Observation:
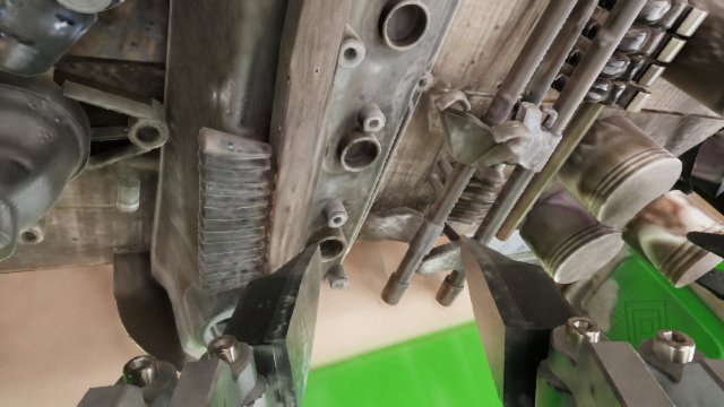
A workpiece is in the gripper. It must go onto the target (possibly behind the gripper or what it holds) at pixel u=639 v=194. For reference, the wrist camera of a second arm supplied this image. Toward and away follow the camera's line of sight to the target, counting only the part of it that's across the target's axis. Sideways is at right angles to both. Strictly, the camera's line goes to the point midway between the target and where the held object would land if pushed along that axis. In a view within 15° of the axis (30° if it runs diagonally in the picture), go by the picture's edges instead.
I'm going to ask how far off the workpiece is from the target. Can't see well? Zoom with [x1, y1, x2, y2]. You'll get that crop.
[514, 80, 724, 290]
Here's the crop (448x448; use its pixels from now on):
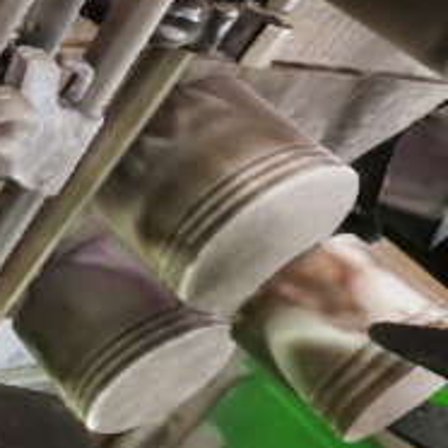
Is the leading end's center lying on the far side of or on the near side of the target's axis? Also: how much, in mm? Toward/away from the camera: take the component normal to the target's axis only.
Unclear from this view: probably between 7.0 mm to the near side and 4.0 mm to the far side. A closer look or another angle would help.
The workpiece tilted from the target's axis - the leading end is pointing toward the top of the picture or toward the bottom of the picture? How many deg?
Down, 4°
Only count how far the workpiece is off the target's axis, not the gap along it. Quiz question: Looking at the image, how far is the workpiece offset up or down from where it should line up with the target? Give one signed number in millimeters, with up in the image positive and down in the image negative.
-6.5 mm
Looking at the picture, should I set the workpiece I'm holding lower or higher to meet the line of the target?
higher
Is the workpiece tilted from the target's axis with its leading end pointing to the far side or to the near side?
Near side
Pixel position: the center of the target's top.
(268,243)
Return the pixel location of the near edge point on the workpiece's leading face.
(273,273)
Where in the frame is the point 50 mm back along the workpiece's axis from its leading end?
(409,386)
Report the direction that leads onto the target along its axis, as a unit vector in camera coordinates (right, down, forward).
[-0.34, -0.69, 0.63]
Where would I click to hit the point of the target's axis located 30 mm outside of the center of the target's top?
(328,297)
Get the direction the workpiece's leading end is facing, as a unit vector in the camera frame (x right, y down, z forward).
[-0.42, -0.66, 0.62]
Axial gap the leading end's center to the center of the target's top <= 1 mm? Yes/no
No
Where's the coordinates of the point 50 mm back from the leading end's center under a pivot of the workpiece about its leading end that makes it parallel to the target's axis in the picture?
(400,390)
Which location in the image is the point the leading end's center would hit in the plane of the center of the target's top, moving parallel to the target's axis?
(252,252)
